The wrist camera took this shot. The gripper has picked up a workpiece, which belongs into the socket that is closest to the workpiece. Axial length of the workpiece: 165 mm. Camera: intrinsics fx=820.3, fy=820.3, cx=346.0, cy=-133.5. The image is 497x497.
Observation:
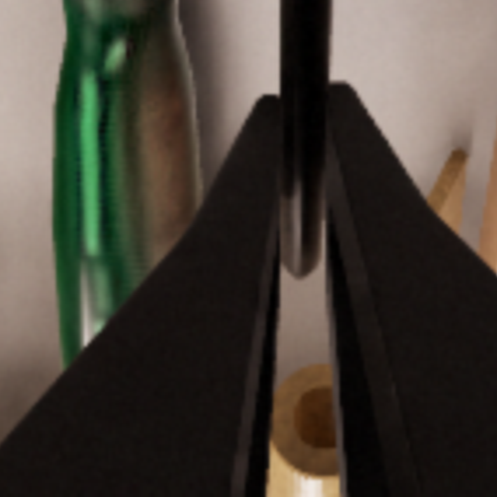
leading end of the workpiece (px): (300, 275)
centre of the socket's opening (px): (324, 416)
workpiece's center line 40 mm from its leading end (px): (304, 77)
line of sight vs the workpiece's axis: 35°
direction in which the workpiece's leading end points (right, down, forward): [-0.04, 0.87, 0.48]
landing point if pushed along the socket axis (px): (298, 374)
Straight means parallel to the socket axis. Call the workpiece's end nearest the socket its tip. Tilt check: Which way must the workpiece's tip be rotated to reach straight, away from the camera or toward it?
The tip must be rotated 6° toward the camera.
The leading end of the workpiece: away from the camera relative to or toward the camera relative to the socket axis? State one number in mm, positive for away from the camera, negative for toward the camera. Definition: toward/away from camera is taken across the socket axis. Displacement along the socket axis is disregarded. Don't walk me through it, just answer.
6.8
